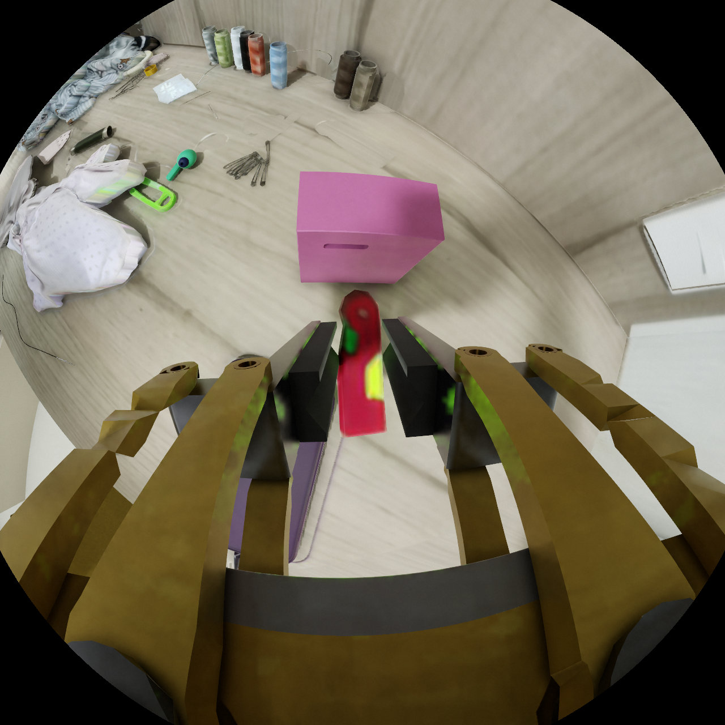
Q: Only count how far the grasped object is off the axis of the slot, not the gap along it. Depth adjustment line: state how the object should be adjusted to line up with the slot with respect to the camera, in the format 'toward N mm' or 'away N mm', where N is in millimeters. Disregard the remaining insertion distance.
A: toward 7.9 mm
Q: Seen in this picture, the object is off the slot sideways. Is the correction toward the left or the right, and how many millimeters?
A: Toward the left, 5.7 mm
